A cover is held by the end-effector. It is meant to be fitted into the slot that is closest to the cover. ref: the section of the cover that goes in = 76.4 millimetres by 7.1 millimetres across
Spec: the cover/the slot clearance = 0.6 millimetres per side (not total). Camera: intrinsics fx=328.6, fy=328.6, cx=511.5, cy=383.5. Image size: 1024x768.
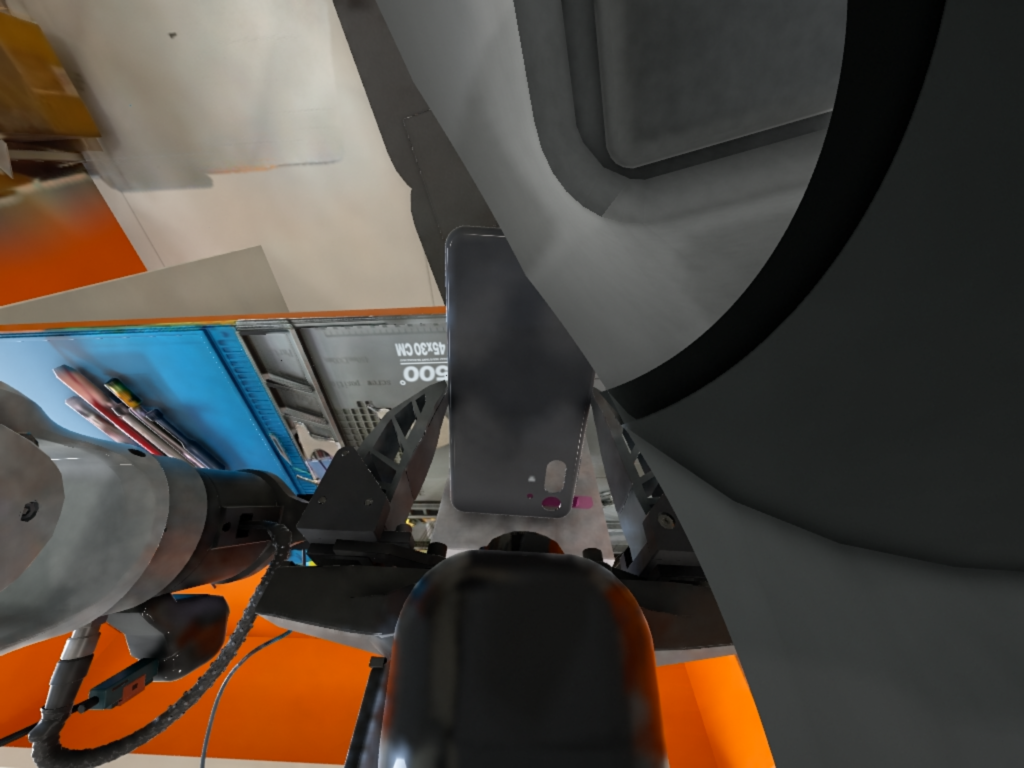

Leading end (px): (510, 513)
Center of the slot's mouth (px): (522, 498)
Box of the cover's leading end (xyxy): [457, 506, 562, 520]
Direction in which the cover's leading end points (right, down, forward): [-0.06, 0.91, 0.41]
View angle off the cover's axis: 44°
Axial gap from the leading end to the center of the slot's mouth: 0.002 m
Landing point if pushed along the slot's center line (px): (510, 515)
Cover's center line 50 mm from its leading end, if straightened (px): (514, 456)
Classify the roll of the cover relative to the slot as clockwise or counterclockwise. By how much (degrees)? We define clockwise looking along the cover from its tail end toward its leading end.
0°
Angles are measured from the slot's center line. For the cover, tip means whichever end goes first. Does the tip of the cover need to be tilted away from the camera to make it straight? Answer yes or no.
yes
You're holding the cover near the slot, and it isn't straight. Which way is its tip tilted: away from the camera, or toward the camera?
toward
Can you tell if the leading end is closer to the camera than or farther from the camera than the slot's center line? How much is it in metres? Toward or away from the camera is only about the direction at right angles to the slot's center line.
Closer, 0.014 m
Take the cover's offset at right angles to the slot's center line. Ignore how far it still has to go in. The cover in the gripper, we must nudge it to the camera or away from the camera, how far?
Away from the camera, 14 mm.
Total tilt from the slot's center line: 8°
